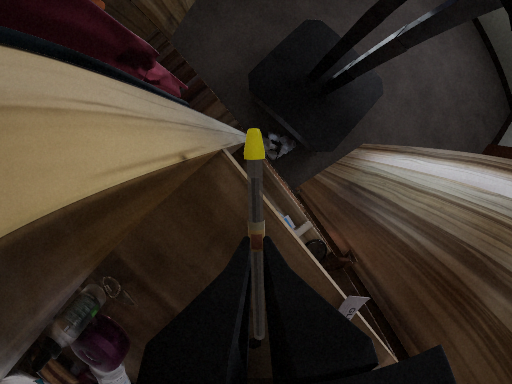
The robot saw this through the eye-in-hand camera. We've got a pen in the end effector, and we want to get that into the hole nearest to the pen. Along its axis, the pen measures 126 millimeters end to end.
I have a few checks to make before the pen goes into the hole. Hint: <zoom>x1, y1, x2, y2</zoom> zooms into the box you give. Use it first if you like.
<zoom>200, 284, 300, 384</zoom>
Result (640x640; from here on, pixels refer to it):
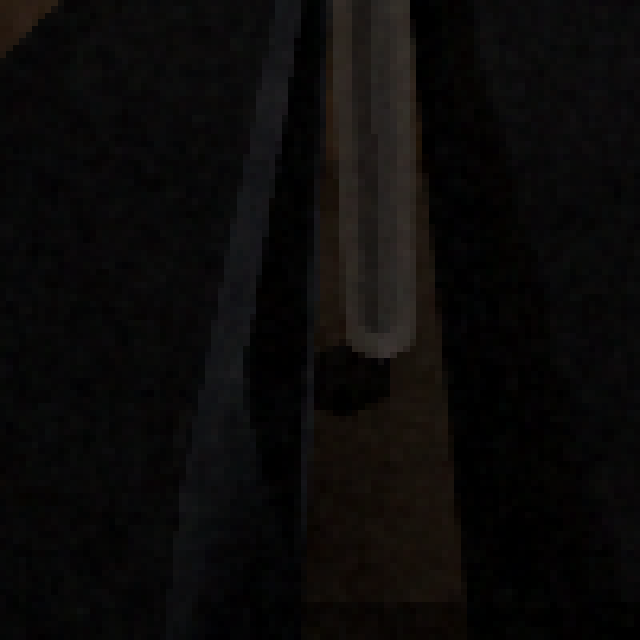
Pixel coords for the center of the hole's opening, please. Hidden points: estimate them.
(343, 379)
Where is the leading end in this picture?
(380, 338)
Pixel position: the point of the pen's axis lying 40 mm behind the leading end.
(372, 55)
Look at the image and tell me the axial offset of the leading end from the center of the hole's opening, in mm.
1.2 mm
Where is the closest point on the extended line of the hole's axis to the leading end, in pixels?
(343, 372)
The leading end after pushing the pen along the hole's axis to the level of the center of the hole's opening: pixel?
(380, 344)
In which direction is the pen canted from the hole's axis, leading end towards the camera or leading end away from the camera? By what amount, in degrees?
0 deg
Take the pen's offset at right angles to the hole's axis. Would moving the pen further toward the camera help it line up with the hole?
Yes
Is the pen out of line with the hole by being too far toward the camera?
No
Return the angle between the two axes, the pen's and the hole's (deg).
1 deg
